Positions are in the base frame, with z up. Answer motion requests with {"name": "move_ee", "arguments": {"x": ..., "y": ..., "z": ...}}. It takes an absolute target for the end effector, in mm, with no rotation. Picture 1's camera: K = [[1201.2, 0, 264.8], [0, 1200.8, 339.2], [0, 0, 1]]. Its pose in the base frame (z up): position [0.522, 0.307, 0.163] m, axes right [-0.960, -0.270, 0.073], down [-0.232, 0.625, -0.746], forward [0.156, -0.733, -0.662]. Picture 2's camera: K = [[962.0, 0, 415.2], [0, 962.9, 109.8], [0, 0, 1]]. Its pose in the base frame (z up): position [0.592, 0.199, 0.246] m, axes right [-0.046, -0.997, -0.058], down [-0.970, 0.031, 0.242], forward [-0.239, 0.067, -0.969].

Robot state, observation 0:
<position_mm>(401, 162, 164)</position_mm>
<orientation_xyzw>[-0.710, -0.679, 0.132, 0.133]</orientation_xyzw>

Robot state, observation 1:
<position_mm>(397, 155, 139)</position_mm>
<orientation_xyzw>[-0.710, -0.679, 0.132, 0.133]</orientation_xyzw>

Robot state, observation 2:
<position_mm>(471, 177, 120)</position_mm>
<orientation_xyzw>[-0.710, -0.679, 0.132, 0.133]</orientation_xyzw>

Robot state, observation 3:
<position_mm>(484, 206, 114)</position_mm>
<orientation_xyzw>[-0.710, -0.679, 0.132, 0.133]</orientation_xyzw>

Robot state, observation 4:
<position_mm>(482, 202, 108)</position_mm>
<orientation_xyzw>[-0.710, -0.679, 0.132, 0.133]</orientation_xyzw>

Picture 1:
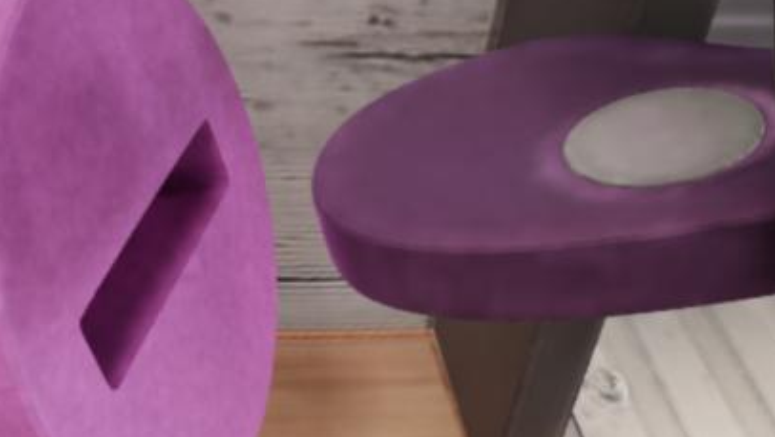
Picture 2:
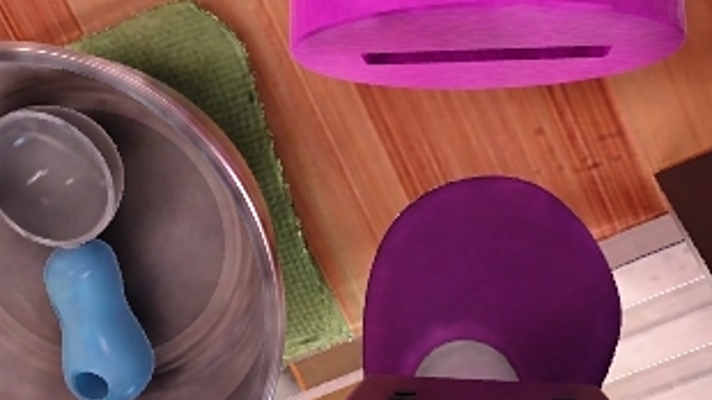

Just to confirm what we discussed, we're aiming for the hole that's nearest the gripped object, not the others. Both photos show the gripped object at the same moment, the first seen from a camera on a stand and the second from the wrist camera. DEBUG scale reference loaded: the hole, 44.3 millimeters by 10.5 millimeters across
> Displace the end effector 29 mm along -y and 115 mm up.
{"name": "move_ee", "arguments": {"x": 482, "y": 173, "z": 223}}
